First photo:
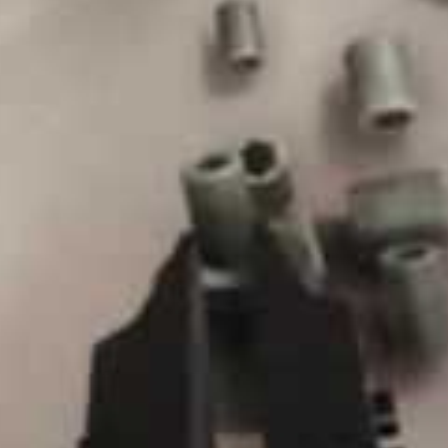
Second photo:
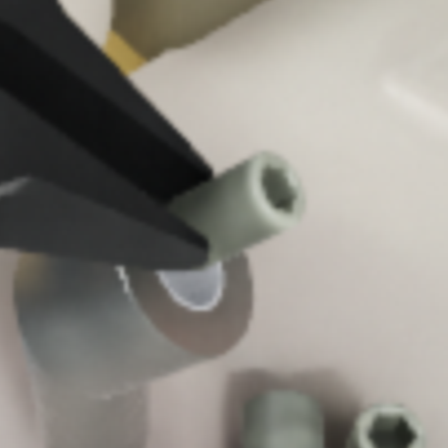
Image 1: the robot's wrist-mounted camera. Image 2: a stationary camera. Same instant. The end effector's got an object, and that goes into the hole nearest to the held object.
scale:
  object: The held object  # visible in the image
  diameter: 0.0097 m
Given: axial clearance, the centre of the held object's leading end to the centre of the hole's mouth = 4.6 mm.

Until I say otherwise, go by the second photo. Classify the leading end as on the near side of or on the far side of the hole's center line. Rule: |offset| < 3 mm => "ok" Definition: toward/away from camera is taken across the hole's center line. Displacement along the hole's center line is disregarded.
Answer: near side
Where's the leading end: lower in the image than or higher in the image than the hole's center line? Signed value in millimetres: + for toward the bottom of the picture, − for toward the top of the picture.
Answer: -3
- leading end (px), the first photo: [230, 257]
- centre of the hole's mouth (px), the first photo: [231, 267]
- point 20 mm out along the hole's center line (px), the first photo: [206, 153]
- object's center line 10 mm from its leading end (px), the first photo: [218, 200]
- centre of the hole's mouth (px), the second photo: [189, 263]
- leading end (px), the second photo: [184, 236]
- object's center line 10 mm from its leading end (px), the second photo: [240, 208]
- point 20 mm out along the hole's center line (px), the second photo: [306, 209]
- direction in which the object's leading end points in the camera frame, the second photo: [-0.64, 0.29, 0.71]
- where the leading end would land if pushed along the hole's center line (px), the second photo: [160, 248]
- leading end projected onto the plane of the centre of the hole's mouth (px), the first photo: [235, 283]
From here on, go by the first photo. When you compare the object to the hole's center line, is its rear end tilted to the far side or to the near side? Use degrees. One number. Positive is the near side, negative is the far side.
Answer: 2
